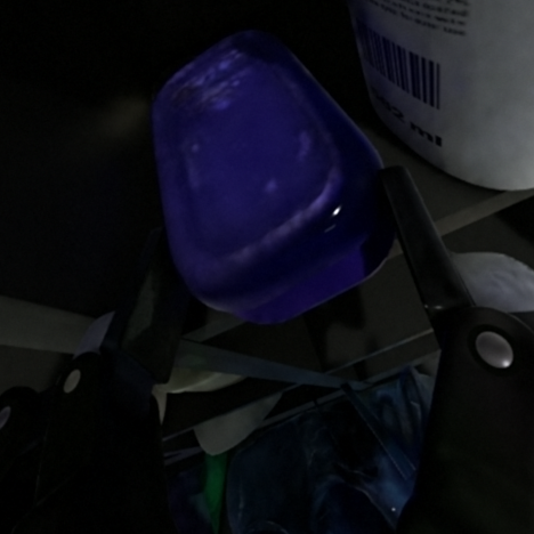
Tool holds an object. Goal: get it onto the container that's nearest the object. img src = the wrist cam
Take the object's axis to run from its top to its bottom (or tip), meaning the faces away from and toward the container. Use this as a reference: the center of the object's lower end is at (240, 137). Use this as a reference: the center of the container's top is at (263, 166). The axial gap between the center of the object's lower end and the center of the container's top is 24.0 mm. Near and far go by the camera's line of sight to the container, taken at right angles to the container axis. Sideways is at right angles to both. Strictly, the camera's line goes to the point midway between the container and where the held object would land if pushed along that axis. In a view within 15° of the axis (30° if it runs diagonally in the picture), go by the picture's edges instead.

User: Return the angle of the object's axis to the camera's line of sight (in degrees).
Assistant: 44°
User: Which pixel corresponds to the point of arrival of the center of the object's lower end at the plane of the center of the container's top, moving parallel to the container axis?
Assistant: (262, 167)
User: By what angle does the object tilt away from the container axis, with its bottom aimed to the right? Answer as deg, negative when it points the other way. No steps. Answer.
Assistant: 5
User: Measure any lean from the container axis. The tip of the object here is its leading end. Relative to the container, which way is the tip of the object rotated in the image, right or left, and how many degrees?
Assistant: Right, 5 degrees
